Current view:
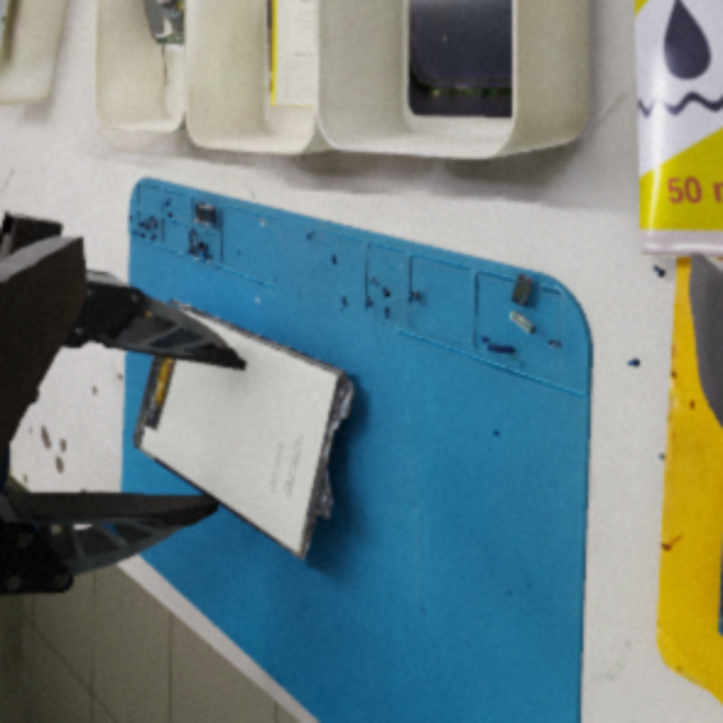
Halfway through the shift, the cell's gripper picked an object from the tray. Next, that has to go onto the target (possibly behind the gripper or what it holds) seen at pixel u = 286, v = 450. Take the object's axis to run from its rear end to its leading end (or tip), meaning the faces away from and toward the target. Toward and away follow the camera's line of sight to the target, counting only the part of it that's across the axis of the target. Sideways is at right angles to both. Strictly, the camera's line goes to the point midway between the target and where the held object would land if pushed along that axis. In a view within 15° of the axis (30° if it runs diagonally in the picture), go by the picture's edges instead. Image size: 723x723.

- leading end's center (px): [223, 409]
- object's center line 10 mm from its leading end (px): [204, 408]
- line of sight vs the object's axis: 53.8 deg
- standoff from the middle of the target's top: 16 mm
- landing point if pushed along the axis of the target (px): [253, 401]
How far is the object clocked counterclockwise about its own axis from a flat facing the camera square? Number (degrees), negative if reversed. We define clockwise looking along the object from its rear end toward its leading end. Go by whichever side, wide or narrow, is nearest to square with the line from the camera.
-14.5
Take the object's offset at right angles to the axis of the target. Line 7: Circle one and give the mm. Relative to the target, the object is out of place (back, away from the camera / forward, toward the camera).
Back, away from the camera, 18 mm
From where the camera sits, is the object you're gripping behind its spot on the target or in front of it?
Behind
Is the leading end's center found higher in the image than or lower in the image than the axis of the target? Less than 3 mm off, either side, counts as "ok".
higher
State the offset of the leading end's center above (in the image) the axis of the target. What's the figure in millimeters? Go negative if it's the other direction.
23
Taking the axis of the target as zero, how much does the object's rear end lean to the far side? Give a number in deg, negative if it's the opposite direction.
-7.6
